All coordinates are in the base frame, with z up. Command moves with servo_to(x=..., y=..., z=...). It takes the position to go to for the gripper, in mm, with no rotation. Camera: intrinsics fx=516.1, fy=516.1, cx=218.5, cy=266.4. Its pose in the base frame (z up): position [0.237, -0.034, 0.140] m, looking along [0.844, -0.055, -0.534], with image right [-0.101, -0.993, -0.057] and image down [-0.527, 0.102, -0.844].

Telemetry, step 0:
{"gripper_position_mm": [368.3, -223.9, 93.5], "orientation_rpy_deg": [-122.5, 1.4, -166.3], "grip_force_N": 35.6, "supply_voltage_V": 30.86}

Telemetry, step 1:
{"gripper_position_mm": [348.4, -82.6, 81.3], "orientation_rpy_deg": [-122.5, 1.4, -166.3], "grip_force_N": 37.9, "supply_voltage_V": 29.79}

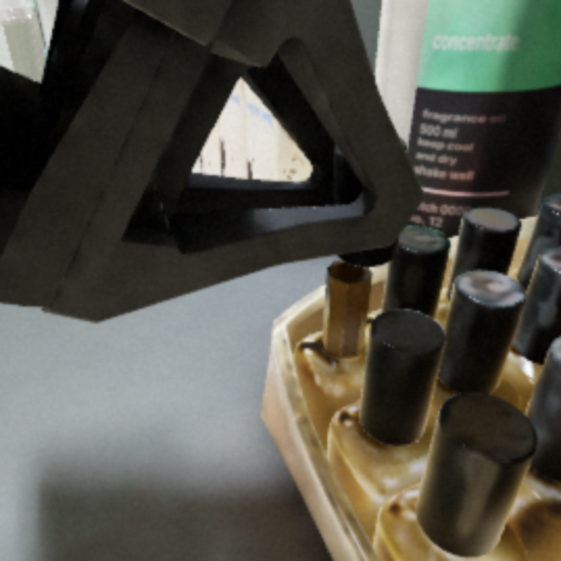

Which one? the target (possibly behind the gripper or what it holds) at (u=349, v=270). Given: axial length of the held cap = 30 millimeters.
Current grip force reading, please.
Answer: 37.9 N
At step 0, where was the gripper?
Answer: [368.3, -223.9, 93.5]
